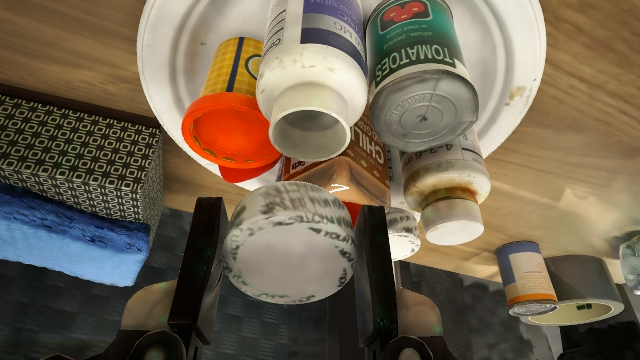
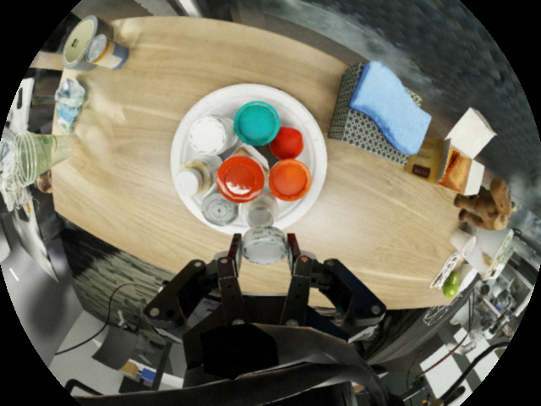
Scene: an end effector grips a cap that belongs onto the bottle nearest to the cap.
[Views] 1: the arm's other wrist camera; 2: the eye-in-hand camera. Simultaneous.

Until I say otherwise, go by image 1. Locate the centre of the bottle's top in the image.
(309, 136)
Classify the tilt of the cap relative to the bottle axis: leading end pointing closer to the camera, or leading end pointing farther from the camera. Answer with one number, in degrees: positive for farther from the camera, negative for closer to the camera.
+19
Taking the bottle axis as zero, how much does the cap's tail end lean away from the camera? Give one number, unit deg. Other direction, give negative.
-19
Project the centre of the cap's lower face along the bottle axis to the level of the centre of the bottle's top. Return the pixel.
(298, 136)
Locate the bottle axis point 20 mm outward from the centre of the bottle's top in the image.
(307, 179)
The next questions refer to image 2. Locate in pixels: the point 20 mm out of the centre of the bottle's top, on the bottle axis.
(259, 228)
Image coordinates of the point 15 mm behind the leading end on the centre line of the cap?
(264, 251)
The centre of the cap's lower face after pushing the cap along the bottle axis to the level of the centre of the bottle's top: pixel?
(263, 219)
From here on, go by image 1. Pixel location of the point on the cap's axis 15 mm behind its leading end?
(290, 260)
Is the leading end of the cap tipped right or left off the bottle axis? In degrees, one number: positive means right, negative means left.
-1
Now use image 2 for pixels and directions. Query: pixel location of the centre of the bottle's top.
(259, 219)
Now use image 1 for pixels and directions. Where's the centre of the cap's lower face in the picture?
(292, 225)
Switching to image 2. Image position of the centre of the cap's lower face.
(264, 238)
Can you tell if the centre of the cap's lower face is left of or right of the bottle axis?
Right
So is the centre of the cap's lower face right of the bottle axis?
Yes
